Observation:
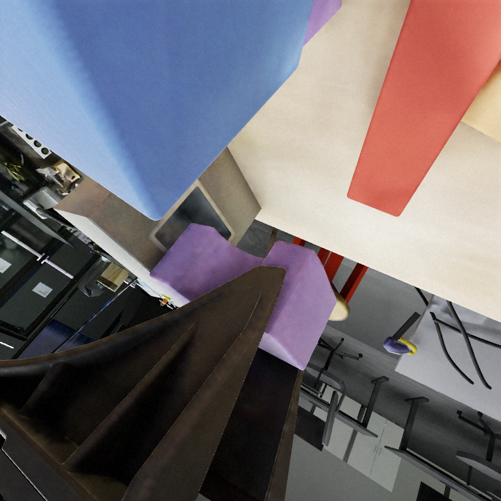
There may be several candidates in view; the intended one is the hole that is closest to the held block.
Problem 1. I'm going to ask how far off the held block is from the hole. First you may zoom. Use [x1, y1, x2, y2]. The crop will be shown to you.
[80, 130, 380, 430]
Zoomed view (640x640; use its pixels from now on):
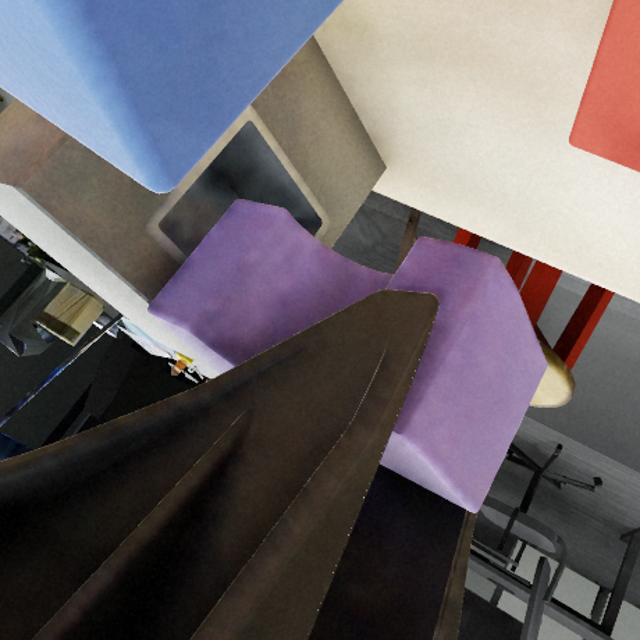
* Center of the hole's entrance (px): [250, 224]
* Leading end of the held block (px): [236, 296]
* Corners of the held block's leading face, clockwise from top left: [236, 195], [309, 287], [237, 390], [142, 308]
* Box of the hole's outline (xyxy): [156, 117, 323, 322]
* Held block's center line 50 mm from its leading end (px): [383, 351]
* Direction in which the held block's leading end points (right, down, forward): [-0.76, -0.19, 0.63]
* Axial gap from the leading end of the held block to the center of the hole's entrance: 3.1 mm
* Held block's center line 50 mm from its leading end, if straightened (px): [383, 348]
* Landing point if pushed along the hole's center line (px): [229, 294]

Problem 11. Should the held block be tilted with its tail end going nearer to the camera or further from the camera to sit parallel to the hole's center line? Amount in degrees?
Nearer, 1 deg

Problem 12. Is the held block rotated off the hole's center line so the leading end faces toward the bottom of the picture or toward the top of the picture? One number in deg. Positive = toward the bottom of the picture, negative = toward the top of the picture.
-1

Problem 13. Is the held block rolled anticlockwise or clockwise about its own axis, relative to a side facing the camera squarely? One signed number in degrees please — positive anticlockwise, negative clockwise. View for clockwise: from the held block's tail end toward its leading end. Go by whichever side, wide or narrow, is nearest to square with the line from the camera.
-20
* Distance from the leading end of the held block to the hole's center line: 19.6 mm
